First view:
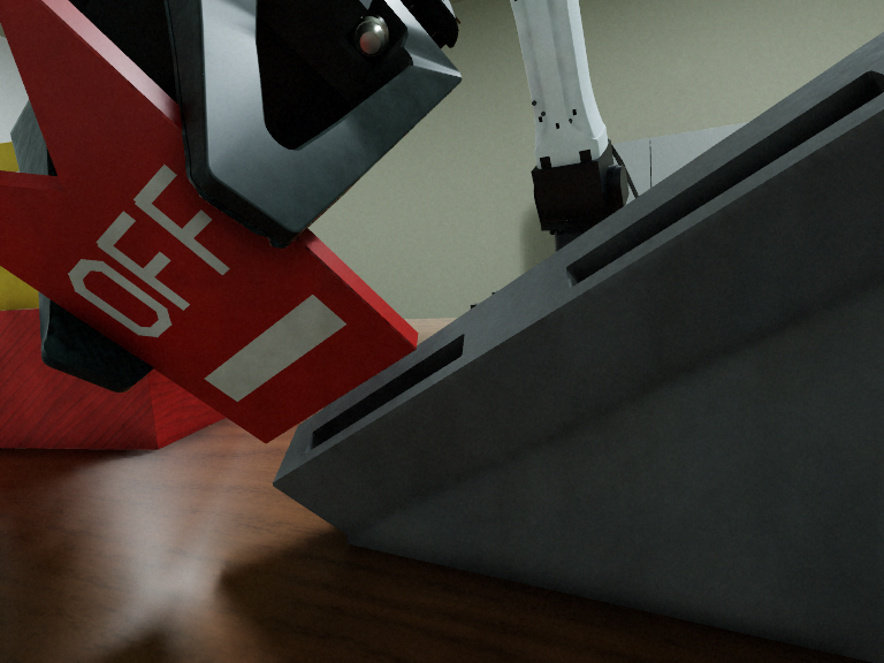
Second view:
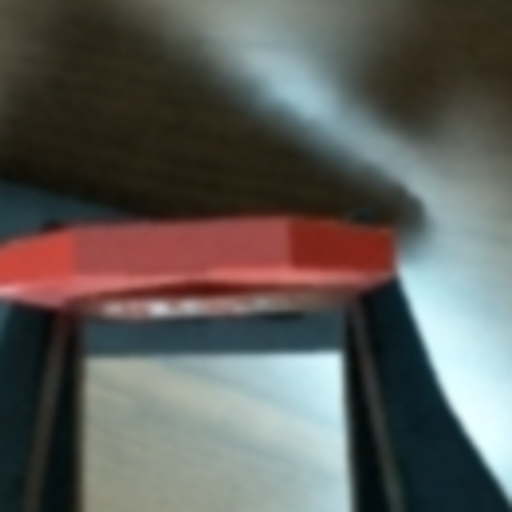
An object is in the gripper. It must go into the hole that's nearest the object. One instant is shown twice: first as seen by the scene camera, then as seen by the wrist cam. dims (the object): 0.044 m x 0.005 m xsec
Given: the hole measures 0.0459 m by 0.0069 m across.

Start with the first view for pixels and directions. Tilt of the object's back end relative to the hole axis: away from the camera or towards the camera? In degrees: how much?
Towards, 4°

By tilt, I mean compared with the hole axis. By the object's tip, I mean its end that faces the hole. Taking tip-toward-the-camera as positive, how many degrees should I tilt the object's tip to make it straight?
4 degrees

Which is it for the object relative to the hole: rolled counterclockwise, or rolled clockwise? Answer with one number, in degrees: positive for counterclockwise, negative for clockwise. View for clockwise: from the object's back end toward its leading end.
2

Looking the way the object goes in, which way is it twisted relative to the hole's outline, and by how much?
Counterclockwise, 2°

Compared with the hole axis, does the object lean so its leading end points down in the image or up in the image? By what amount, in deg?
0°

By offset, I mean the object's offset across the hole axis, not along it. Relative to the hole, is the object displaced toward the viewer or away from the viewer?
Away from the viewer

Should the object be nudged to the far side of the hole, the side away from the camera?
No
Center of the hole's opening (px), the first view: x=378, y=398
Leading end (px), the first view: x=337, y=392
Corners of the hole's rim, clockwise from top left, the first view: x=313, y=431, x=464, y=332, x=462, y=355, x=303, y=454
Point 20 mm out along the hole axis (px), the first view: x=302, y=335
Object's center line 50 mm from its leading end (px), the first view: x=109, y=213
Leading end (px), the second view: x=220, y=302
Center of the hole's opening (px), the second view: x=195, y=304
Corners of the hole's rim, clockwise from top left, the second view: x=85, y=290, x=302, y=286, x=303, y=319, x=85, y=323
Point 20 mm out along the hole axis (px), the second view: x=192, y=305
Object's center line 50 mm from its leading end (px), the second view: x=207, y=283
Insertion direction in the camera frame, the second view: [-0.05, 0.07, 1.00]
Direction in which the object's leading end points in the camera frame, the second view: [-0.01, 0.12, 0.99]
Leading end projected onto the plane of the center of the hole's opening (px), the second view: x=220, y=302
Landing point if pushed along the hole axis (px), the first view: x=360, y=411

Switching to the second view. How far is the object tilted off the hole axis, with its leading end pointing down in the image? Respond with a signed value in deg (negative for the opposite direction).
3

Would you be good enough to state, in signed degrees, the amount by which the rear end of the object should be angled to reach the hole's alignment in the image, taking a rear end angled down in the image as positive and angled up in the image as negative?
+3°
